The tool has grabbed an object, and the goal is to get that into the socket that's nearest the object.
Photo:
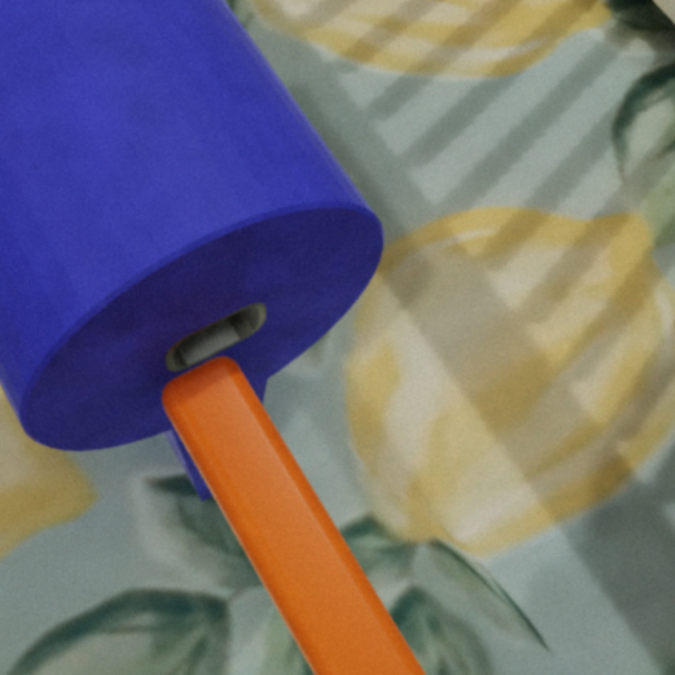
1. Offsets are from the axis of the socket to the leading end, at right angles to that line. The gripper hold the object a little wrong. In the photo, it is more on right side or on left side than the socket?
Left side

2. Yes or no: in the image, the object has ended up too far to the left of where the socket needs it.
Yes
